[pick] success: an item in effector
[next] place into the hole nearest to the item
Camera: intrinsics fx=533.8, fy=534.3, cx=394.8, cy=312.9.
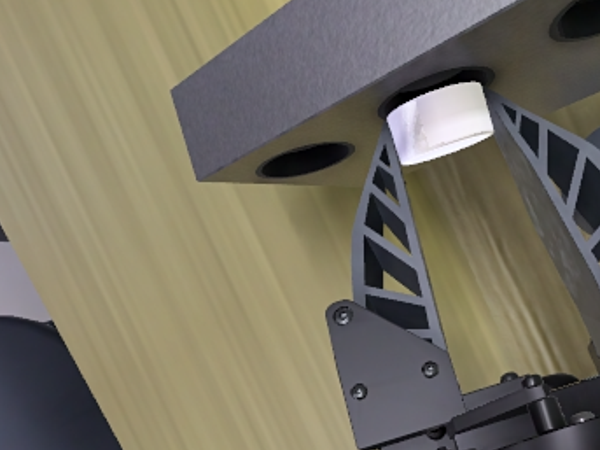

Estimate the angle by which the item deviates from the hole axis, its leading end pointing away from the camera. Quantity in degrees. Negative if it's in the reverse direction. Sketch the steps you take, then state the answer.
Leading end at (432,100)
10 mm back along its center line: (443,135)
If it were straight, that would be at (442,135)
The difference has a component of 1.1 px farther from the camera
At about 0.89 px/mm, that's 1.1 / 0.89 = 1.2 mm
Its back end leans asin(1.2 / 10) = 7° that way, so its leading end points closer to the camera
Answer: -7
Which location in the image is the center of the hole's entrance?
(435,96)
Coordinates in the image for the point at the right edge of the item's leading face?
(480,82)
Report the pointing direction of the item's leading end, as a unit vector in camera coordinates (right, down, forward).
[-0.31, -0.94, -0.16]
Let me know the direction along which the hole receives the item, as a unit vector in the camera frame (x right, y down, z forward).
[-0.27, -0.96, -0.04]
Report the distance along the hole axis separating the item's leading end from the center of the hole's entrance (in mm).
1.9 mm
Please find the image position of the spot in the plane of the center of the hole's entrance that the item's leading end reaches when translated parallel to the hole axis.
(430,93)
